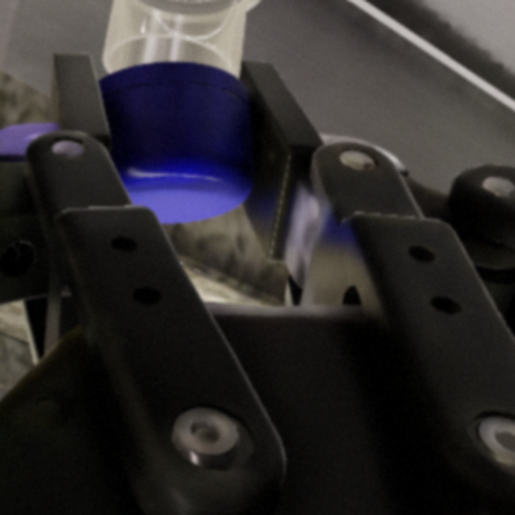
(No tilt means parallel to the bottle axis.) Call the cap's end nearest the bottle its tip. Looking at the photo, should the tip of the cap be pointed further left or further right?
It should be pointed further right.
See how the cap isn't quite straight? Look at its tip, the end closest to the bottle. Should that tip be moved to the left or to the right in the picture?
Right
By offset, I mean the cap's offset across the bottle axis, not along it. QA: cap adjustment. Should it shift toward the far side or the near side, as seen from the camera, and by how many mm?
Near side, 3.4 mm
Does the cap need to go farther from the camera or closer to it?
Closer to the camera, by 3.4 mm.
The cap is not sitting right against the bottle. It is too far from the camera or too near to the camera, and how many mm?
Too far from the camera, by 3.4 mm.
